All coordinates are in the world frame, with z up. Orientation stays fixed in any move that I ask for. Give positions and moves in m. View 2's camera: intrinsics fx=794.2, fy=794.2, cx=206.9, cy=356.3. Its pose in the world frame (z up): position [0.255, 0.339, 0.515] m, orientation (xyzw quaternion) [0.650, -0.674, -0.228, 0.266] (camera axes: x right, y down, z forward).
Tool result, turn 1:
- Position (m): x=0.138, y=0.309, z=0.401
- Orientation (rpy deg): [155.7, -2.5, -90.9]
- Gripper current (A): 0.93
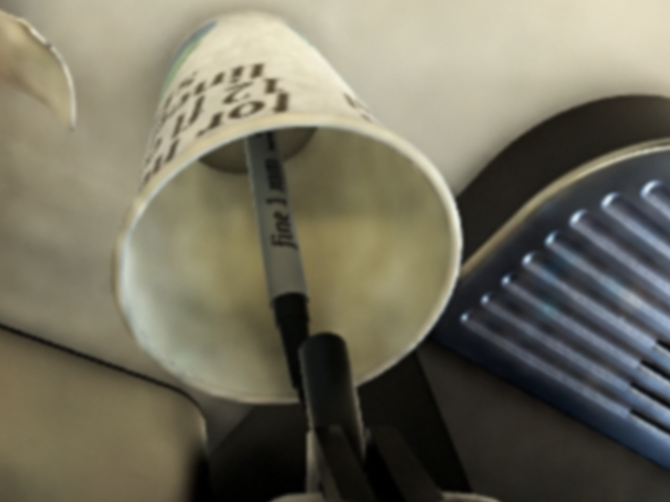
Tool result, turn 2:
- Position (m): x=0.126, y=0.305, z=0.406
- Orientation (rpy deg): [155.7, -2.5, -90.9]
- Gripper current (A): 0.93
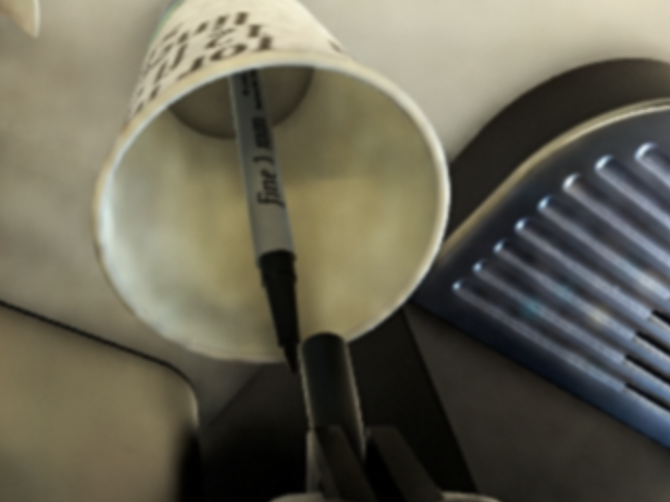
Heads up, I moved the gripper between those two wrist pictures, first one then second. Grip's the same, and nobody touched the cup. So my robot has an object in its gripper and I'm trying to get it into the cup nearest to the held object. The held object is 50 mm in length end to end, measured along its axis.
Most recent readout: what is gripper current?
0.93 A

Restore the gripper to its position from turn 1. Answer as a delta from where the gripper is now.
x=0.012, y=0.004, z=-0.005

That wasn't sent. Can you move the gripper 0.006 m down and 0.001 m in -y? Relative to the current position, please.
x=0.000, y=-0.001, z=-0.006
